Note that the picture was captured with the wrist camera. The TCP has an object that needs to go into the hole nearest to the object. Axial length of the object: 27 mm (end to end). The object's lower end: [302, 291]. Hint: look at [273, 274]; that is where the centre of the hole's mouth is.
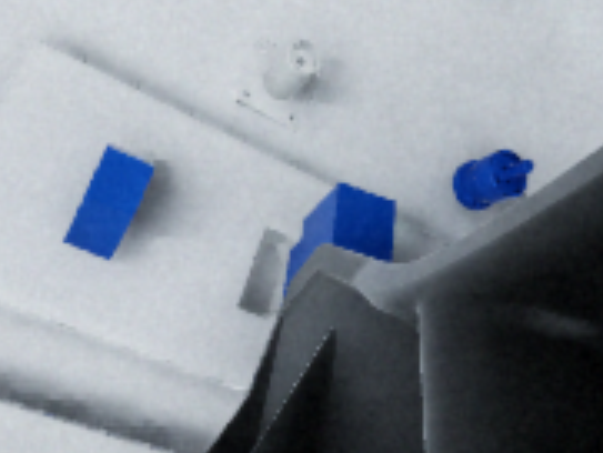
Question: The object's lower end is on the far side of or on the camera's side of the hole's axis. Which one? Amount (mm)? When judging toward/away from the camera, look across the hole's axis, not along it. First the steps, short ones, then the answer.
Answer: Leading end at [302, 291], hole at [273, 274]
Gap along the axis ≈ 4.9 mm
Pushed straight in, it lands at [293, 293]
Its miss has a component of 14.7 px away from the camera
Scale that way ≈ 4.29 px/mm
Offset = 14.7 / 4.29 = 3.4 mm
Answer: 3.4 mm to the far side
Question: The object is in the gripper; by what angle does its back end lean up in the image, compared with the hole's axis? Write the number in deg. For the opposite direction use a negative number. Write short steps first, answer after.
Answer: Leading end at [302, 291]
20 mm back along its center line: [345, 256]
If it were straight, that would be at [347, 281]
The difference has a component of 24.1 px up in the image
At about 5.52 px/mm, that's 24.1 / 5.52 = 4.4 mm
Its back end leans asin(4.4 / 20) = 13° that way, so its leading end points down in the image
Answer: 13
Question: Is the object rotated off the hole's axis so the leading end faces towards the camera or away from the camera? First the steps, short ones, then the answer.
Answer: Leading end at [302, 291]
20 mm back along its center line: [345, 256]
If it were straight, that would be at [347, 281]
The difference has a component of 6.0 px away from the camera
At about 4.83 px/mm, that's 6.0 / 4.83 = 1.2 mm
Its back end leans asin(1.2 / 20) = 3° that way, so its leading end points towards the camera
Answer: towards
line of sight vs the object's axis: 30 deg
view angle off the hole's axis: 22 deg
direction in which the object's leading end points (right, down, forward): [-0.39, 0.37, 0.84]
